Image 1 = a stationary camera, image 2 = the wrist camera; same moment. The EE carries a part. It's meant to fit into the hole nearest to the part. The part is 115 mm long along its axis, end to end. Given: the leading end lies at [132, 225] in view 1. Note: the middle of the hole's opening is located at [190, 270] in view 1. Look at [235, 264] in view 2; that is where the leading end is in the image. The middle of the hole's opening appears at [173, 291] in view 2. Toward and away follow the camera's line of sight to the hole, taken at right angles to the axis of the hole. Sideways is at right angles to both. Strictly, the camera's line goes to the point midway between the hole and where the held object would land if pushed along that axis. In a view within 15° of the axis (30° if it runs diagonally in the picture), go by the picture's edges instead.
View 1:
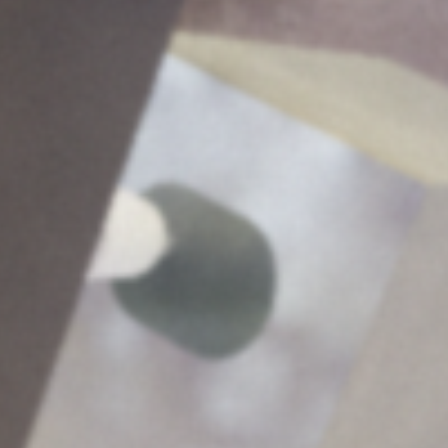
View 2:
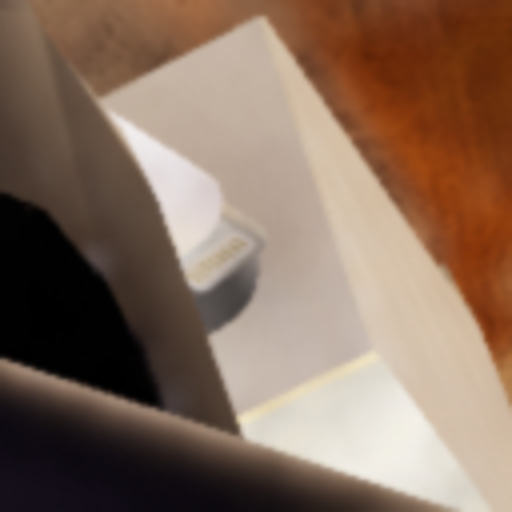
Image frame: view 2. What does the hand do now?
Swing the part's rear end 15° to the right and 3° further from the camera, pivoting on its leading end. Move the part 4.5 mm to the left and 2.3 mm further from the camera. Then slide it straight in.
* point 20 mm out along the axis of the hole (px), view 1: [20, 271]
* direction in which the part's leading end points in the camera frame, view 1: [0.34, 0.06, 0.94]
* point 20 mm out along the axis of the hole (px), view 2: [32, 108]
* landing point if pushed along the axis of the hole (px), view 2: [239, 269]
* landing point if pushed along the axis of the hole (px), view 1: [137, 225]

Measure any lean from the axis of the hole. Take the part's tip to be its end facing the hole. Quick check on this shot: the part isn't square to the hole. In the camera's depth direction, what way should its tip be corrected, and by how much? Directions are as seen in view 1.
Toward the camera, 15°
